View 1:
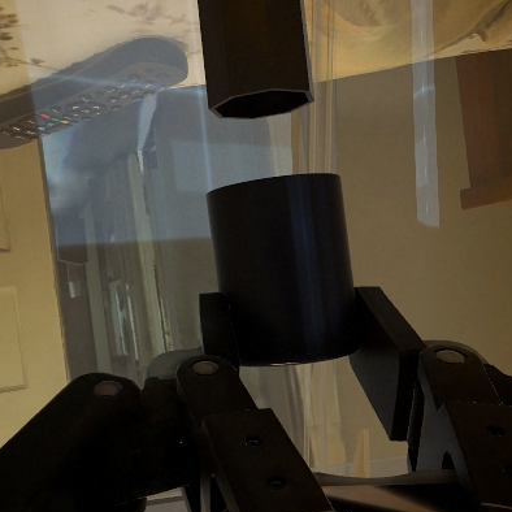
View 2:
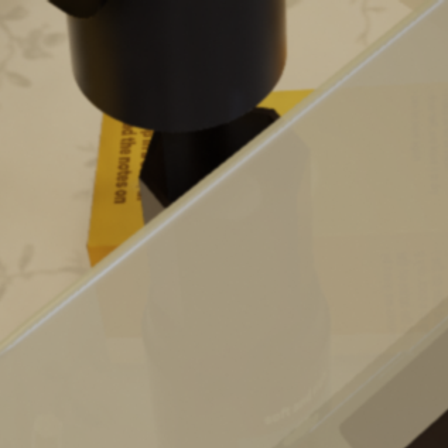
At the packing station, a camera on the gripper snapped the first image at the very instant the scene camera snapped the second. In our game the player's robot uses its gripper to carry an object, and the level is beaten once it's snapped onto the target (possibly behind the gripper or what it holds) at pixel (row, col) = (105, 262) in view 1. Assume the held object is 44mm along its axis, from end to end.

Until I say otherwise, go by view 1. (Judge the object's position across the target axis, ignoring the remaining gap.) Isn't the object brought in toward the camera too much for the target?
Yes

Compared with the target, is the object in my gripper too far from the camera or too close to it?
It's too close to the camera.
